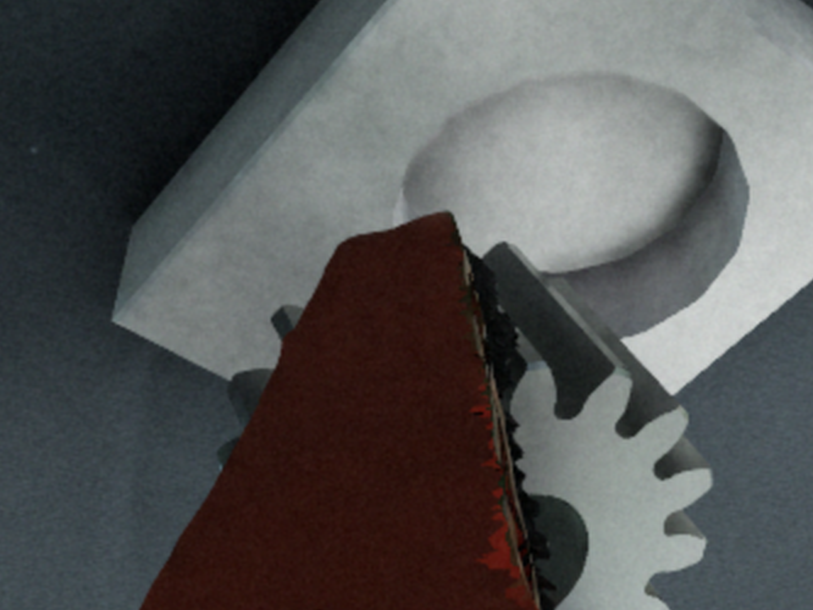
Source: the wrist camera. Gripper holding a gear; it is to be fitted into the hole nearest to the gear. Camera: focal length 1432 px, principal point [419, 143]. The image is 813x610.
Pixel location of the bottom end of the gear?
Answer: [413, 412]
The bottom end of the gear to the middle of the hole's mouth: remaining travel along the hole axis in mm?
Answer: 30 mm
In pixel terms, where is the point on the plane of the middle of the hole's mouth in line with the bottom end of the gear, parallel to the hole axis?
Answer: [408, 232]
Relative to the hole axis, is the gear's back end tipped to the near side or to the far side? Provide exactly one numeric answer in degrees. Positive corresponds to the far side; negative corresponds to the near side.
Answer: -9
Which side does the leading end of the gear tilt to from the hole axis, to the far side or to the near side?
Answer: Far side
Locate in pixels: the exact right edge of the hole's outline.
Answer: [749, 202]
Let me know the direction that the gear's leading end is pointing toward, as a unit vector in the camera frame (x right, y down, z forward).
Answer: [-0.35, -0.39, 0.85]
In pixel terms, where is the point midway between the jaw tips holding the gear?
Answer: [448, 446]
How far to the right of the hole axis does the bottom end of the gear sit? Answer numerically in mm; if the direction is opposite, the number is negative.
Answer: -20
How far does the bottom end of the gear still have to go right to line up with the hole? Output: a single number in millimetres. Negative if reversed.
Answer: +20
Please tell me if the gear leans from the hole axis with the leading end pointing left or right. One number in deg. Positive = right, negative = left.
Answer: -20
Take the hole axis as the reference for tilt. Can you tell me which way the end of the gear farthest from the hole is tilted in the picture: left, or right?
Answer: Right
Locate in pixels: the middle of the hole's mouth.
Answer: [571, 219]
